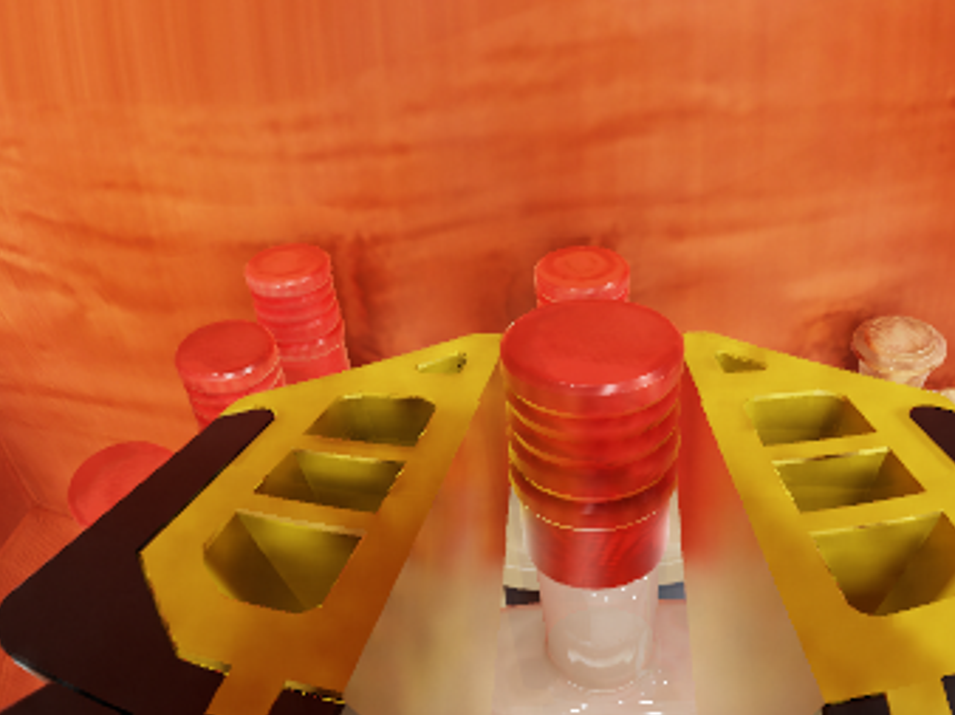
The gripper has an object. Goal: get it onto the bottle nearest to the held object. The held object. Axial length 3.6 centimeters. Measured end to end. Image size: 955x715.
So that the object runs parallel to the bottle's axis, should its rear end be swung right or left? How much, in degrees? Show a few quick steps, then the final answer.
Leading end at (595, 540)
30 mm back along its center line: (592, 380)
If it were straight, that would be at (590, 391)
The difference has a component of 2.5 px right
At about 8.21 px/mm, that's 2.5 / 8.21 = 0.3 mm
Its rear end leans asin(0.3 / 30) = 1° that way, so its leading end points left
Answer: Left, 1°
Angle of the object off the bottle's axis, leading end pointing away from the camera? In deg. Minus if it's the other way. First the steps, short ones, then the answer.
If it were straight, the object would be seen about 38° from end-on
It's seen about 42° from end-on
Its rear end leans 42 - 38 = 4° away from the camera, so its leading end points toward the camera
Answer: -4
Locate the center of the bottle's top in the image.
(597, 547)
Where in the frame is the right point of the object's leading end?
(667, 536)
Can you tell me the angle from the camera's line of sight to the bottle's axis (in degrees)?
37°
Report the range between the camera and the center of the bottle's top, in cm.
10.9 cm
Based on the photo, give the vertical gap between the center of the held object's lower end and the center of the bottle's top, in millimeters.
1.5 mm
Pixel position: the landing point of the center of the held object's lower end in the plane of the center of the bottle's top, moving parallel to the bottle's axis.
(596, 546)
